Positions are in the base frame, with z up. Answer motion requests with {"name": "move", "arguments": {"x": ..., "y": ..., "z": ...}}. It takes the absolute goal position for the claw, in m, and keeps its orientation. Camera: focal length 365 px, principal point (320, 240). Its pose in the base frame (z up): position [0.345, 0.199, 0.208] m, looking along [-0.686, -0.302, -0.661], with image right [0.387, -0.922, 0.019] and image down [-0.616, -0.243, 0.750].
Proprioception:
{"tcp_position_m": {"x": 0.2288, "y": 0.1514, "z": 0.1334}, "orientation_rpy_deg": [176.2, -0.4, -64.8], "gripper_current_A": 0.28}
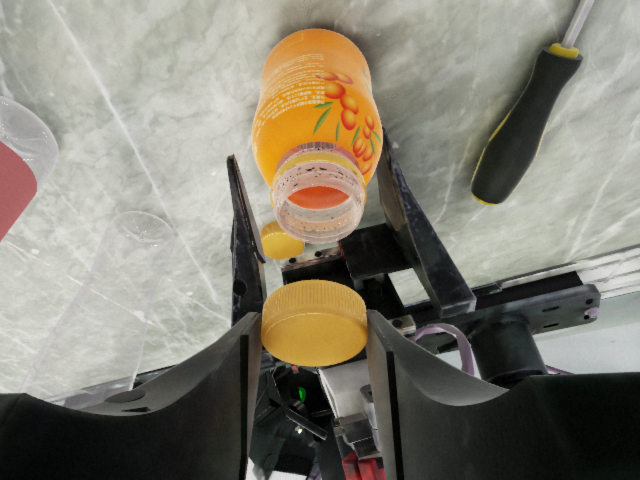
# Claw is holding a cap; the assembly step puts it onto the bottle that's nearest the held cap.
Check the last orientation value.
[176.2, -0.4, -64.8]

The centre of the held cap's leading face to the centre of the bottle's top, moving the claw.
{"name": "move", "arguments": {"x": 0.2508, "y": 0.1581, "z": 0.1027}}
